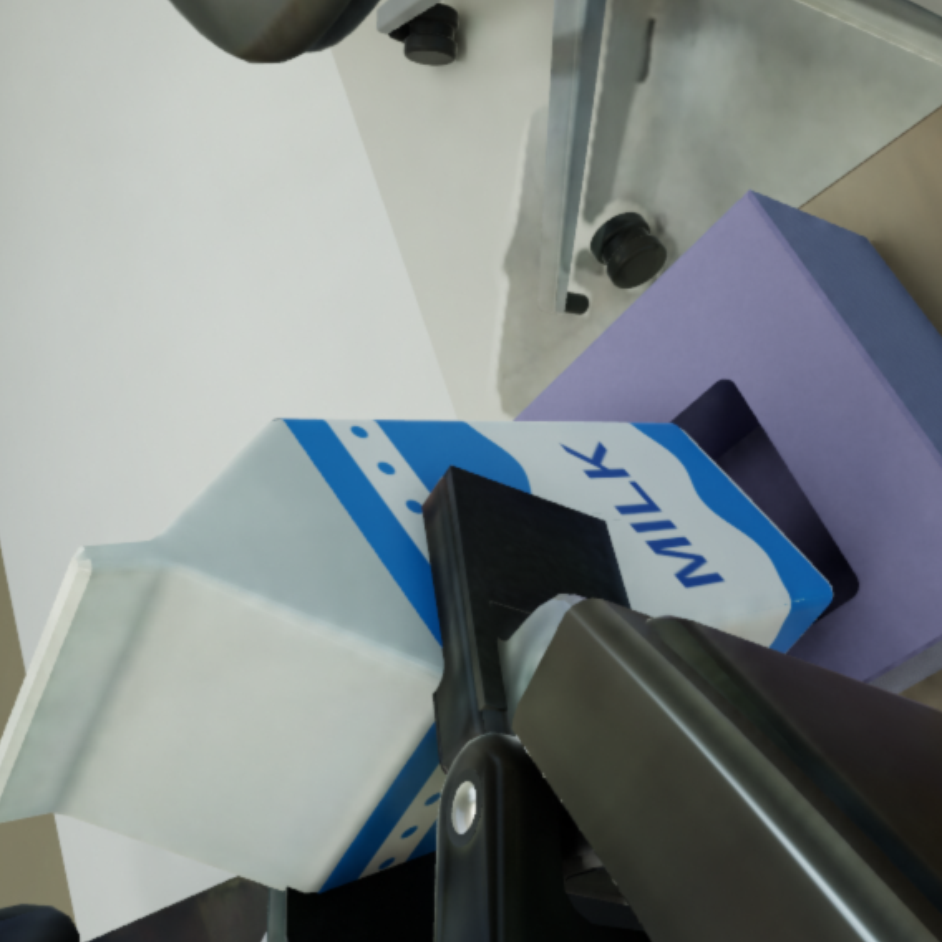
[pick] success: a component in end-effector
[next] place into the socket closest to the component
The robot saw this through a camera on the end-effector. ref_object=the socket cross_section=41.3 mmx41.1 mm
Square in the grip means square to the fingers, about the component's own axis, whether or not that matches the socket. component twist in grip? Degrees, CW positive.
-4°
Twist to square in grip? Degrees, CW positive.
+4°
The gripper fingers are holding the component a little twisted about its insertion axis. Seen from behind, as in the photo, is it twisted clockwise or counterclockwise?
Counterclockwise
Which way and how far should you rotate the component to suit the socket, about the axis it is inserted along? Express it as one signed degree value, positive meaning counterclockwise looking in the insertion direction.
-13°
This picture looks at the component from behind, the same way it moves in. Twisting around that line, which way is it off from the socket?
Counterclockwise.
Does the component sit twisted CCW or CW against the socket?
It sits twisted 13° CCW.
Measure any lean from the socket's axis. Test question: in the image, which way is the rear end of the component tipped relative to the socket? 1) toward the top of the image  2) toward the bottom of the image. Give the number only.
2
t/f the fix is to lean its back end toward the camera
true
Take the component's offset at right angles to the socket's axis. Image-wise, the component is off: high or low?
Low
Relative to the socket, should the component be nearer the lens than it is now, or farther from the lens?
Farther
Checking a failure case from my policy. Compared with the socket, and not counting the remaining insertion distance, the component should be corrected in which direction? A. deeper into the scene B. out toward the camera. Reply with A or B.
A
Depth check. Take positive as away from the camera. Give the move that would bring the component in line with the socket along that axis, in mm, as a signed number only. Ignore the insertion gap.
+0.9
